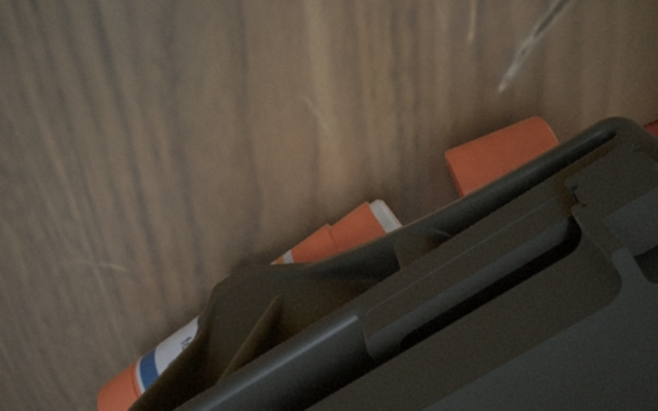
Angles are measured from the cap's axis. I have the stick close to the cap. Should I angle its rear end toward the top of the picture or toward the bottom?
Top
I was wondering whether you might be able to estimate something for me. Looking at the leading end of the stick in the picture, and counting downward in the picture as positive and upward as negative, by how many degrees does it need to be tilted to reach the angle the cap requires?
+14°
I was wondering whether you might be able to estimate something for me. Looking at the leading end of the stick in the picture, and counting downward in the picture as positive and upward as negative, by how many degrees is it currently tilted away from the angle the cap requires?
-14°
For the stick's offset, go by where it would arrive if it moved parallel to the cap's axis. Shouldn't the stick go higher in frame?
Yes
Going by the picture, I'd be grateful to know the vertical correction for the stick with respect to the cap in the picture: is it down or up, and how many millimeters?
Up, 2.0 mm
